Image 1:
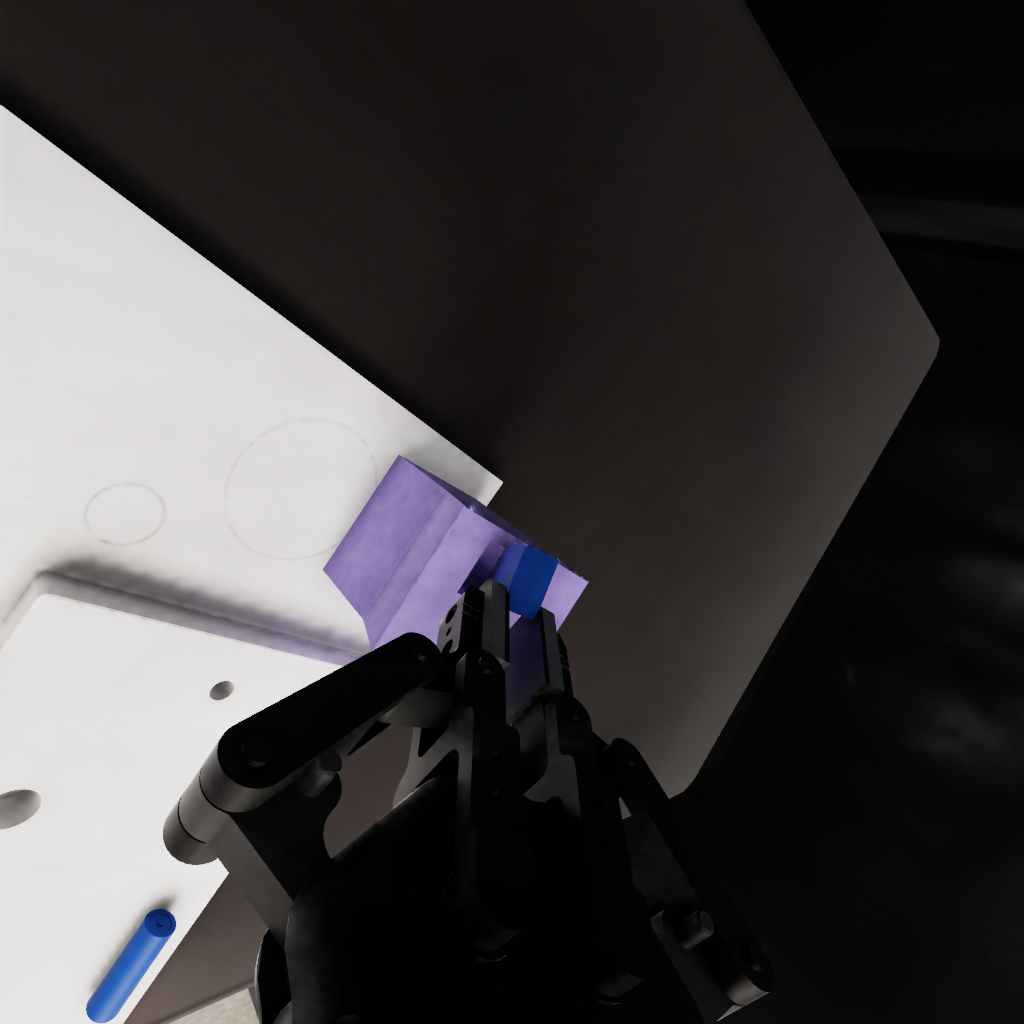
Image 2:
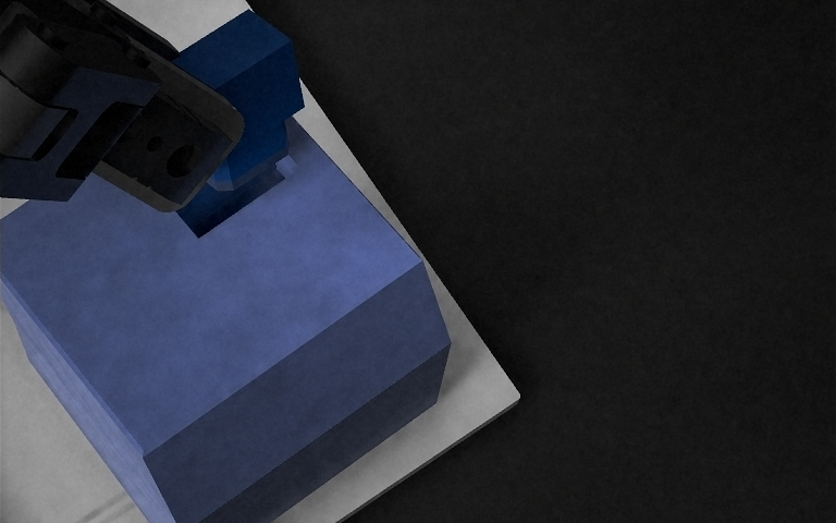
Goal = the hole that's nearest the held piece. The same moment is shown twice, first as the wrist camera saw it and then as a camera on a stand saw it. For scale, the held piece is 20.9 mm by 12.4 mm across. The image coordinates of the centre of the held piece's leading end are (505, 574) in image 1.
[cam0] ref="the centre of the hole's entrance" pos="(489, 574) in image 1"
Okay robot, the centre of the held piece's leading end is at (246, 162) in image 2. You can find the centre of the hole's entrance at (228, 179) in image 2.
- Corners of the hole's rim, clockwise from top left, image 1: (491, 539), (520, 557), (488, 609), (457, 592)
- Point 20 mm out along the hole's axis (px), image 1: (507, 594)
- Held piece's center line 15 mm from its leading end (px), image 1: (519, 579)
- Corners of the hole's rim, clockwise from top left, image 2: (157, 190), (258, 121), (300, 168), (198, 238)
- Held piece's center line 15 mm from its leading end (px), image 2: (233, 100)
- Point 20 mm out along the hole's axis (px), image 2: (202, 115)
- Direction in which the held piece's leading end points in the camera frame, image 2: [0.12, 0.70, 0.70]
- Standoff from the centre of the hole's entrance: 4.9 mm
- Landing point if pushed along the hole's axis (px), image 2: (253, 177)
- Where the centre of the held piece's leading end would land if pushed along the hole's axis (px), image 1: (500, 569)
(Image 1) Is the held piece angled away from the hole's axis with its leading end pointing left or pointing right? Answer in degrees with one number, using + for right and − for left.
1
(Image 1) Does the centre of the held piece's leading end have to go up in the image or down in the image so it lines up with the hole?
Down
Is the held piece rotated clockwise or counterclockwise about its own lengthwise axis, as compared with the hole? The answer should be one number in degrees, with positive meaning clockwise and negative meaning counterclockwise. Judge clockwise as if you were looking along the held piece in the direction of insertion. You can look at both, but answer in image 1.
-7
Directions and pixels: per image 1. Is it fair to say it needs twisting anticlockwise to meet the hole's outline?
No
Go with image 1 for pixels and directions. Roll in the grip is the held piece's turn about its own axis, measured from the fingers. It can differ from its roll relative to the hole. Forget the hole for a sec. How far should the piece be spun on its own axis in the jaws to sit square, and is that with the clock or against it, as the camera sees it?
7 degrees with the clock
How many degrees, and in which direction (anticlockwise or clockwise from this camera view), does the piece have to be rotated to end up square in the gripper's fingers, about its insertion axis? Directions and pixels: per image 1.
7°, clockwise
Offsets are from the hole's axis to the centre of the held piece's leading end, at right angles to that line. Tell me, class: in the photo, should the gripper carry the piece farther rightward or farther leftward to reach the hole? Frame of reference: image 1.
It should carry it farther leftward.
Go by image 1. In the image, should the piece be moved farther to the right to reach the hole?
No
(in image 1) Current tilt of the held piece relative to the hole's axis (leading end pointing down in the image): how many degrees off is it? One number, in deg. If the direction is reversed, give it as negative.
12
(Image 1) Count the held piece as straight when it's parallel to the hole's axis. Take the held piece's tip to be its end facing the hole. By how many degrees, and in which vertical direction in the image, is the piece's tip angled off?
12° down
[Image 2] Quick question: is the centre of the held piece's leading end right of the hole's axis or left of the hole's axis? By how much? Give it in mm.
Right, 4.2 mm
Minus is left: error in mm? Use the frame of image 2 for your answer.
4.2 mm
